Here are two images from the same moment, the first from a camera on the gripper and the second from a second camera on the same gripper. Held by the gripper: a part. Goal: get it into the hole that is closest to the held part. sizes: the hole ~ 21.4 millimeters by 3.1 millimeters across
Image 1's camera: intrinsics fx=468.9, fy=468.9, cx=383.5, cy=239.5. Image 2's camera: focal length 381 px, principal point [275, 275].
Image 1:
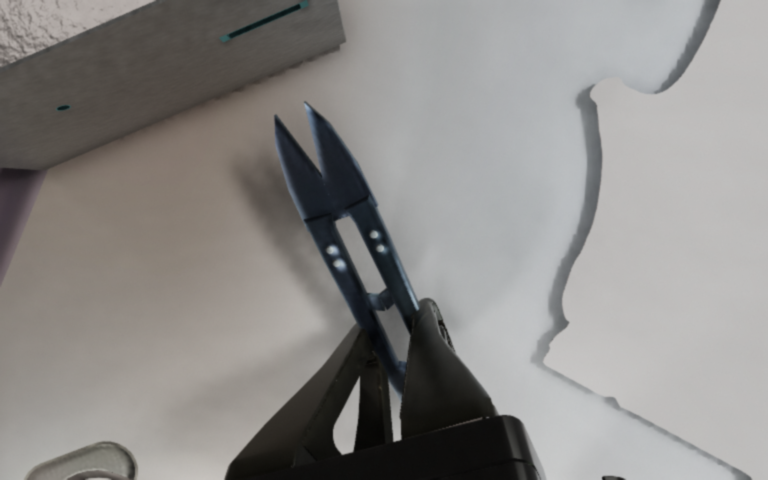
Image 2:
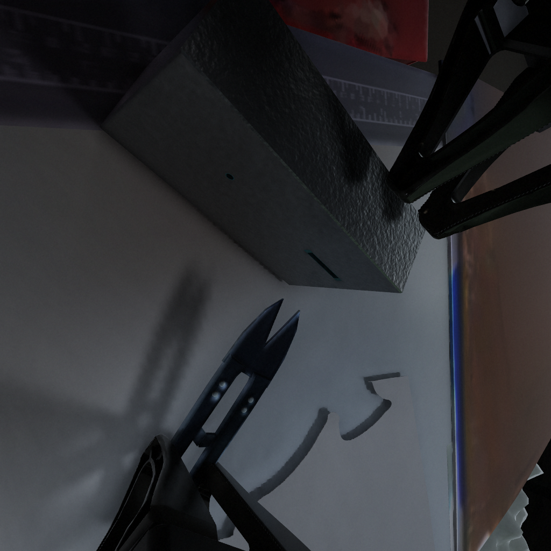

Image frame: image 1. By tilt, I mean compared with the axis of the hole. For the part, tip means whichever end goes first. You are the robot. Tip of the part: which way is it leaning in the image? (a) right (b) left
b
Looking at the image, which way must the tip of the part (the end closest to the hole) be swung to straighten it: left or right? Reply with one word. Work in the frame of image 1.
right
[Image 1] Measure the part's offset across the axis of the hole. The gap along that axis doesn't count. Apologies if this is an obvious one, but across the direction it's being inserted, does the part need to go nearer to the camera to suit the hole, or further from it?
nearer
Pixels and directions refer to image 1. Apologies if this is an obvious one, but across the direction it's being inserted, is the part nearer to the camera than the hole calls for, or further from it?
further
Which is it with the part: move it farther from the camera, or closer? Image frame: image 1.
Move it closer to the camera, 5.2 mm.
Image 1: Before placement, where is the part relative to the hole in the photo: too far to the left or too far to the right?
It's too far to the left.
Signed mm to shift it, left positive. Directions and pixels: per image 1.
-2.9 mm
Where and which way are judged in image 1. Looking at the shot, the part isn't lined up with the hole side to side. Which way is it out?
Left
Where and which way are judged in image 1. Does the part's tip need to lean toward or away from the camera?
It needs to lean away from the camera.
